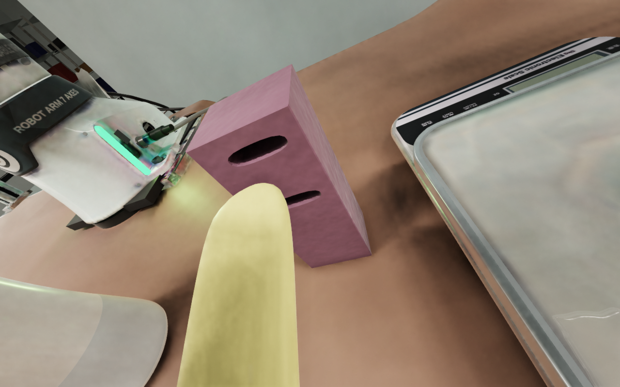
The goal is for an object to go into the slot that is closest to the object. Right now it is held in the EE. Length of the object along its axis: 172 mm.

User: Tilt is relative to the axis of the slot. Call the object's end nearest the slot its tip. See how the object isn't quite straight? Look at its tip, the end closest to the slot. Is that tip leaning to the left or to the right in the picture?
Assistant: Left

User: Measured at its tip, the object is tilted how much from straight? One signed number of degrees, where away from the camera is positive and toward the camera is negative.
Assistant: +14°
